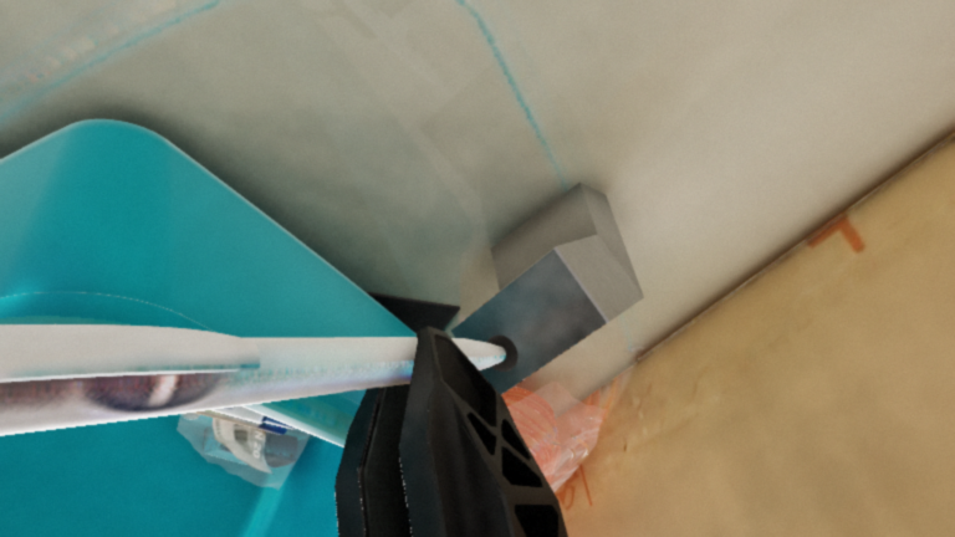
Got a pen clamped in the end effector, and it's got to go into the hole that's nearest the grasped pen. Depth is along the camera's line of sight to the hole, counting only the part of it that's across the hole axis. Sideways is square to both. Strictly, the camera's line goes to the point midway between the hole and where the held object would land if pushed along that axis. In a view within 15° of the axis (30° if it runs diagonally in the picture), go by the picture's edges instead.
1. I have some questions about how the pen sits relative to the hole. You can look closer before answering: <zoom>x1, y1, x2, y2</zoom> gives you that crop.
<zoom>450, 280, 580, 410</zoom>
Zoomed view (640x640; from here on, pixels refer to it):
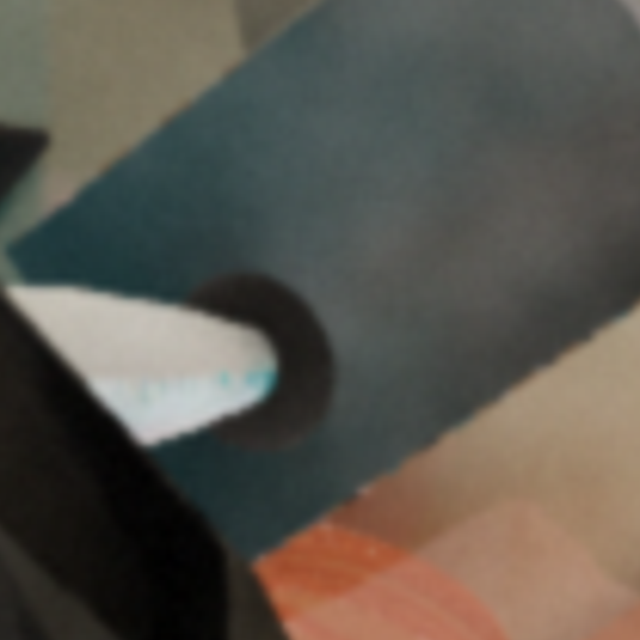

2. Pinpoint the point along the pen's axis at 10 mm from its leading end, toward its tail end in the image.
(142, 371)

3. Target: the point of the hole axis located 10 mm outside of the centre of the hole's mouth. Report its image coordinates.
(161, 412)

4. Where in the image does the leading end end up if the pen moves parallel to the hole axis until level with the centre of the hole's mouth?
(284, 346)

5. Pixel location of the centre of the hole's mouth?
(251, 362)

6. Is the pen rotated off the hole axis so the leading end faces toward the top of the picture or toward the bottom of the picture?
down

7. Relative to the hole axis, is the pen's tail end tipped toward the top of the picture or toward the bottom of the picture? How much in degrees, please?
up, 13°

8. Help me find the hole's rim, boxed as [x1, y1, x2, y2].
[169, 272, 335, 452]

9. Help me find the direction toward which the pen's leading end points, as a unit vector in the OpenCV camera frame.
[0.57, 0.08, 0.82]

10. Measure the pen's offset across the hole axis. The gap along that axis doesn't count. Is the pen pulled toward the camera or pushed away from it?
pulled

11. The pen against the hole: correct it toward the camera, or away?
away

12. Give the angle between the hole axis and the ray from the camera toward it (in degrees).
32°

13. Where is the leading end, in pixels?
(251, 364)

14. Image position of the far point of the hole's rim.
(182, 400)

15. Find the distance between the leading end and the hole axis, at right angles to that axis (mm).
2 mm
